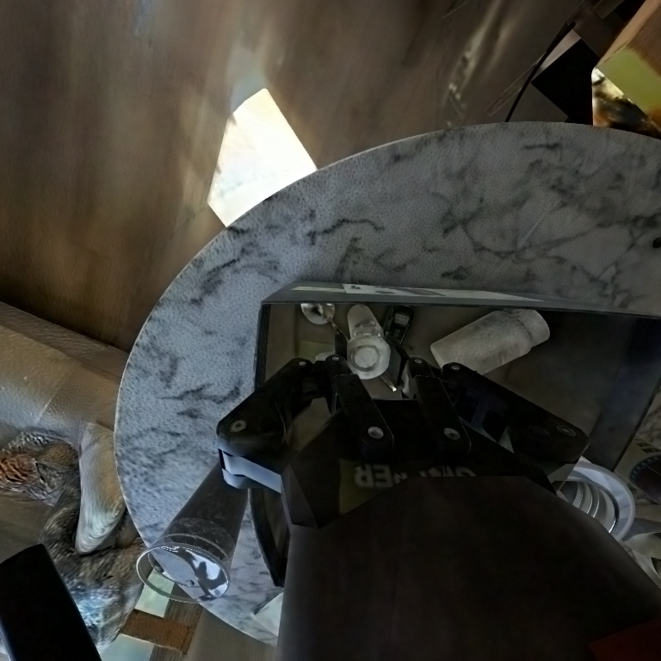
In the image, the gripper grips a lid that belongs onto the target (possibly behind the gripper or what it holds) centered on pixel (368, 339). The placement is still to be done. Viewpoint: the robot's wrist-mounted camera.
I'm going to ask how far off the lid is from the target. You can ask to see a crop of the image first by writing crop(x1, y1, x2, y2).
crop(320, 280, 420, 380)
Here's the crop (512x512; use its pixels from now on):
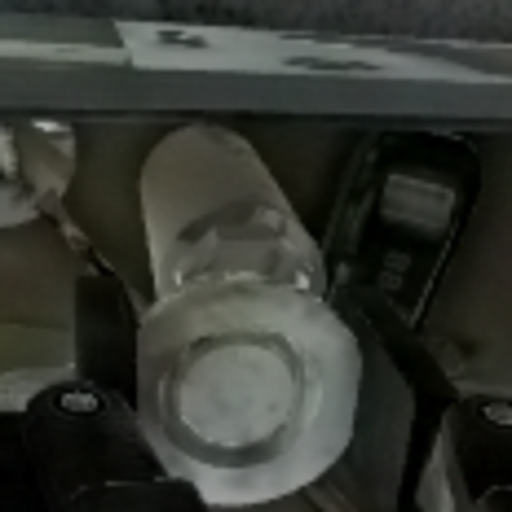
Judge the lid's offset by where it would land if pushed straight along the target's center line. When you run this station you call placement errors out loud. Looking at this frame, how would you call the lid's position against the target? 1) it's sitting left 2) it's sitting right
1
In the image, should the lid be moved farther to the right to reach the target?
Yes
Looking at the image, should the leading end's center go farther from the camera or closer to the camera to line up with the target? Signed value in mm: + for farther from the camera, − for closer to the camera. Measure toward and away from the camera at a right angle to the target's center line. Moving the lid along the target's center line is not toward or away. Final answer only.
-0.6
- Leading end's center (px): [224, 358]
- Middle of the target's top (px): [247, 303]
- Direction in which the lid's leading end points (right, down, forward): [-0.01, -0.38, 0.93]
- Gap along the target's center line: 16.6 mm
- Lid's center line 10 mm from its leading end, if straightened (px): [232, 386]
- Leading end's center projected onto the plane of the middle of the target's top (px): [213, 318]
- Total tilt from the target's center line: 5°
